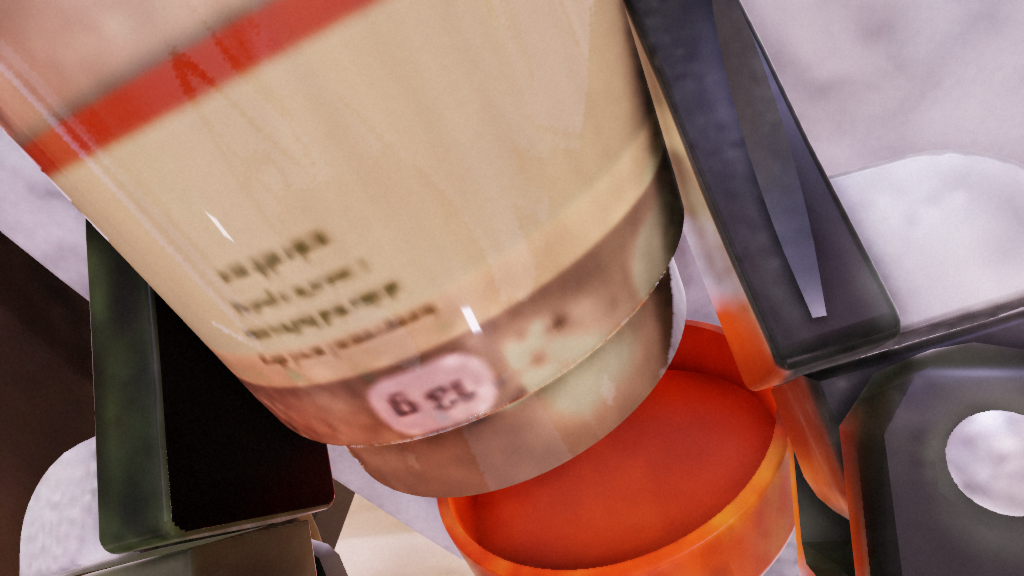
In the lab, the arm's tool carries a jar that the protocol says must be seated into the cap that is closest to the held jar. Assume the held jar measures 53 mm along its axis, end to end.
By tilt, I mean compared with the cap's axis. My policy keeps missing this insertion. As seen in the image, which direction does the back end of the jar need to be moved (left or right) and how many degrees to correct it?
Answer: Right, 3 degrees
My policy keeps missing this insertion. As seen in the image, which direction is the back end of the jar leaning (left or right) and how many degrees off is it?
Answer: Left, 3 degrees
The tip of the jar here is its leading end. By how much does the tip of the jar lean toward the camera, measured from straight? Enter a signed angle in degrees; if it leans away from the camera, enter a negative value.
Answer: -6°
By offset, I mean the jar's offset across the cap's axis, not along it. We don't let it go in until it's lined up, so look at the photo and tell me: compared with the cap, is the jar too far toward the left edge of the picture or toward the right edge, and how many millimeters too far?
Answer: Toward the left edge, 6 mm
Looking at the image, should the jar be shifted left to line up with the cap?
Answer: No
